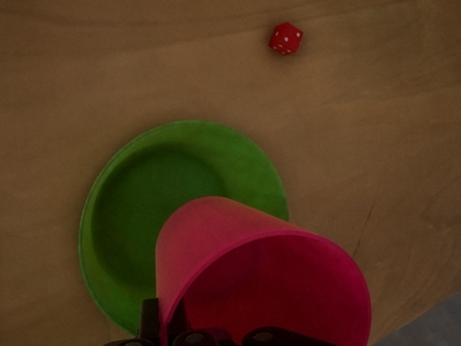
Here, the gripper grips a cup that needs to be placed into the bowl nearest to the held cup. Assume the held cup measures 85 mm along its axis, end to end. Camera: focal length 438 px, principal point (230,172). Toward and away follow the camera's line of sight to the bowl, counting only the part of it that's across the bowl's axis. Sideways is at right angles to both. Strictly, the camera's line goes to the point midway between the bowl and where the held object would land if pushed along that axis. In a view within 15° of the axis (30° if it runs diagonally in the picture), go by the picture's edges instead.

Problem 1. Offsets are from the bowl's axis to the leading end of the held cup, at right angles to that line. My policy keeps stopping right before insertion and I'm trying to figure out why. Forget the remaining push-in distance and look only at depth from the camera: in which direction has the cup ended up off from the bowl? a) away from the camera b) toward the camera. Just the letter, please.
a

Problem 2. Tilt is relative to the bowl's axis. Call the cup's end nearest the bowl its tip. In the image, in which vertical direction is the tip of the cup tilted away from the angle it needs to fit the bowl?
Up

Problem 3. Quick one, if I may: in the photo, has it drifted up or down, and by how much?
Down, 3 mm

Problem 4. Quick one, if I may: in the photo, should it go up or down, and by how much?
Up, 3 mm

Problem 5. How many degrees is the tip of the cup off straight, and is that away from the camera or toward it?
4°, away from the camera

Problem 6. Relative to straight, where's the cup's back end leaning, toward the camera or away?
It's leaning toward the camera.
